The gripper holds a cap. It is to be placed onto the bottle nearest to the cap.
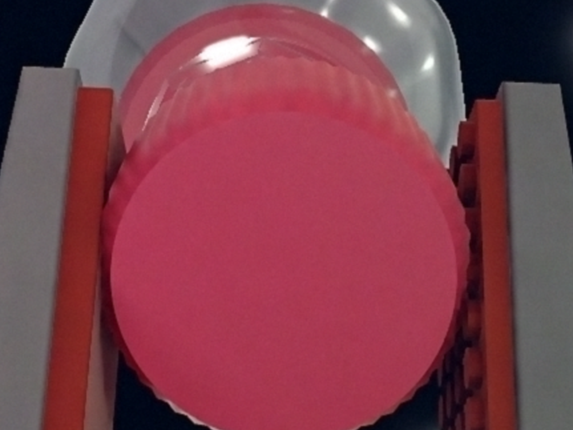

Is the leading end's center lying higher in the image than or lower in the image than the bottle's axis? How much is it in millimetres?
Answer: Lower, 3.8 mm
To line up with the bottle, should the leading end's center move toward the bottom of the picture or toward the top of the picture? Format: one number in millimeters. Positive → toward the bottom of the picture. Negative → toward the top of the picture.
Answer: -3.8
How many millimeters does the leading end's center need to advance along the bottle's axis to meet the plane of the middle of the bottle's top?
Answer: Unclear when looking along the axis: about 0 to 7 mm. A look from the side would help.
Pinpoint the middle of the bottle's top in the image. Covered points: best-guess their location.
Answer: (260, 176)
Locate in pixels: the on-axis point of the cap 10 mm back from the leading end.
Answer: (282, 257)
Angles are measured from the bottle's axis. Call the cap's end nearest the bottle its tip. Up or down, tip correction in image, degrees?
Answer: Down 7.4°
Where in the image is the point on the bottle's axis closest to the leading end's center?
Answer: (260, 181)
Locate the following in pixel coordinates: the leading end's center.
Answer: (281, 223)
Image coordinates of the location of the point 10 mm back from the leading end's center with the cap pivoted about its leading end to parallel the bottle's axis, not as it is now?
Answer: (283, 242)
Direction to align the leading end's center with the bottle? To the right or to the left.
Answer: Left
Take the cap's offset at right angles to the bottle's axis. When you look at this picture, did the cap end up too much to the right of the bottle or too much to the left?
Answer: right
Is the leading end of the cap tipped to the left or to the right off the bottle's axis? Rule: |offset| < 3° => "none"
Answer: none
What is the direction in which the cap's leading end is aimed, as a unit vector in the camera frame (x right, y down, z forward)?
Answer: [0.06, -0.20, 0.98]
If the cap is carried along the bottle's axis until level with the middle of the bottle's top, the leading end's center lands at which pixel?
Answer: (281, 217)
